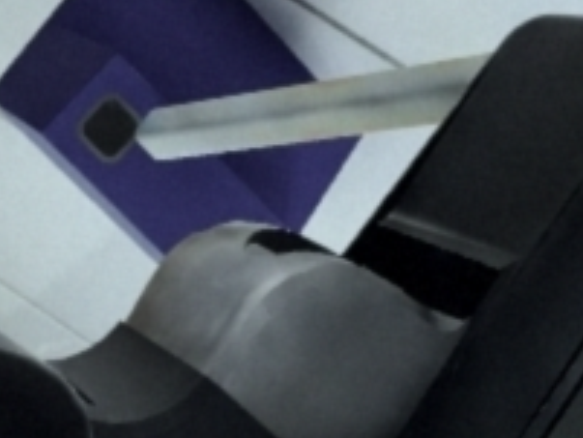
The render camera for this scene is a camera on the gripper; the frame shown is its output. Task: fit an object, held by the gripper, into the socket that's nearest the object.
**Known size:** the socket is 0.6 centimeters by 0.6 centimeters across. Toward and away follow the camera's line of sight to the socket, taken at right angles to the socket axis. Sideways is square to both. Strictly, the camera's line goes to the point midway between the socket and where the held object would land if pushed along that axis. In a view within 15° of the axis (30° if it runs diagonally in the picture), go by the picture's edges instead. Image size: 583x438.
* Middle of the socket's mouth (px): [110, 128]
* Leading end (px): [158, 134]
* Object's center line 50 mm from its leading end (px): [427, 94]
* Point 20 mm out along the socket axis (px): [168, 161]
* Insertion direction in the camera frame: [-0.41, -0.11, 0.91]
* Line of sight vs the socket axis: 21.7°
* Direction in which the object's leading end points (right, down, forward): [-0.52, 0.14, 0.84]
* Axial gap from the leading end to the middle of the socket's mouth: 16.2 mm
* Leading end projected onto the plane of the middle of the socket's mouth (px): [112, 109]
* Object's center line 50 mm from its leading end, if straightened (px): [365, 246]
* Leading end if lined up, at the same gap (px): [156, 154]
